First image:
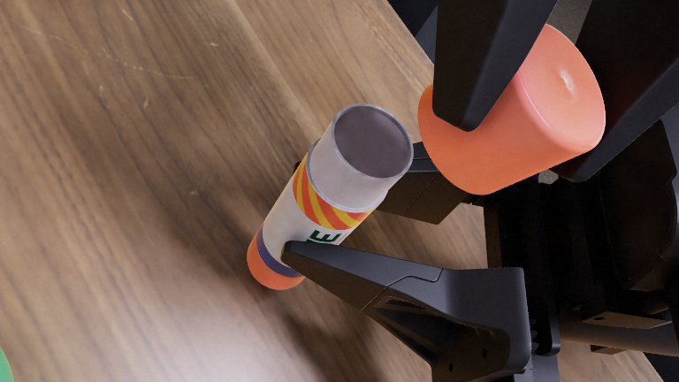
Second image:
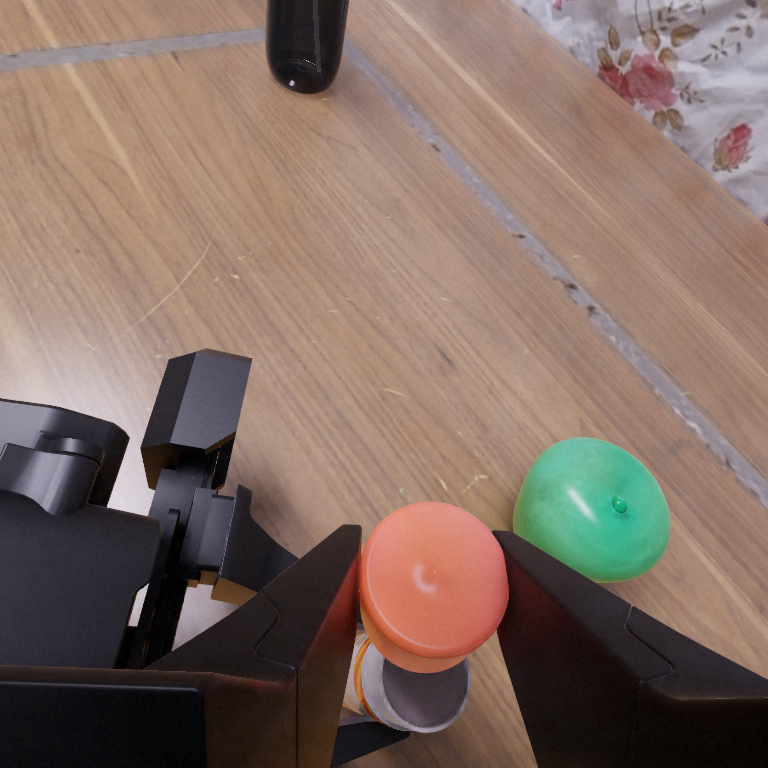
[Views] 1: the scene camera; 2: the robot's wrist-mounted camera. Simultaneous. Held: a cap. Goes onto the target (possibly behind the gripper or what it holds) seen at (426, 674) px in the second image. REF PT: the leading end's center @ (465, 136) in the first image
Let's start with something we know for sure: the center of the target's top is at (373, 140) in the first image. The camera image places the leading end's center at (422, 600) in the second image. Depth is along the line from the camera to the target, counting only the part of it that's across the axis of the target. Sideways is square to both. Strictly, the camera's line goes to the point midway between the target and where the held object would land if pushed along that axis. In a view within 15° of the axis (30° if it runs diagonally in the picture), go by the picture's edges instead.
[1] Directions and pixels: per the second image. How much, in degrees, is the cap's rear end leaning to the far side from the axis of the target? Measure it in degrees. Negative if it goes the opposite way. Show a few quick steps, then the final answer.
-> Leading end at (422, 600)
20 mm back along its center line: (432, 578)
If it were straight, that would be at (454, 589)
The difference has a component of 19.0 px to the near side
At about 5.11 px/mm, that's 19.0 / 5.11 = 3.7 mm
Its rear end leans asin(3.7 / 20) = 11° that way, so its leading end points to the far side
Answer: -11
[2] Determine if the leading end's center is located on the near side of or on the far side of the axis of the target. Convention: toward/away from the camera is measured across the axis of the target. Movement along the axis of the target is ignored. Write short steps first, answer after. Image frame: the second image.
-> The second image: leading end at (422, 600), target at (426, 674)
The first image: leading end at (465, 136), target at (373, 140)
Let g be the gap along the axis, d the offset away from the second image's camera, and s the offset downward in the second image
s ≈ -15.3 mm
In the second image it looks -0.7 mm out along the axis: 0.29 g + 0.94 d + 0.17 s = -0.7
In the first image it looks 13.2 mm out along the axis: 0.66 g - 0.48 d + 0.58 s = 13.2
Solving: g = 28.5 mm, d = -6.8 mm
Answer: Near side
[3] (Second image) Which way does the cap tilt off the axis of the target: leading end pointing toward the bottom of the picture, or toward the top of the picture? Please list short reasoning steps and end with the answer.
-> Leading end at (422, 600)
20 mm back along its center line: (432, 578)
If it were straight, that would be at (454, 589)
The difference has a component of 13.2 px toward the top of the picture
At about 5.85 px/mm, that's 13.2 / 5.85 = 2.3 mm
Its rear end leans asin(2.3 / 20) = 7° that way, so its leading end points toward the bottom of the picture
Answer: Down
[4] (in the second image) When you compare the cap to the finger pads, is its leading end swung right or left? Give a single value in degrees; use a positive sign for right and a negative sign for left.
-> 0
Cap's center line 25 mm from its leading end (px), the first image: (563, 81)
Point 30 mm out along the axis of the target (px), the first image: (428, 70)
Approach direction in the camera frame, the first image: [-0.36, 0.44, 0.82]
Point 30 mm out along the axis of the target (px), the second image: (469, 676)
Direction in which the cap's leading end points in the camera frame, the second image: [-0.02, 0.56, 0.83]
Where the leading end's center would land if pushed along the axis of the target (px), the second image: (391, 612)
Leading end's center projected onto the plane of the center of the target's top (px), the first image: (405, 192)
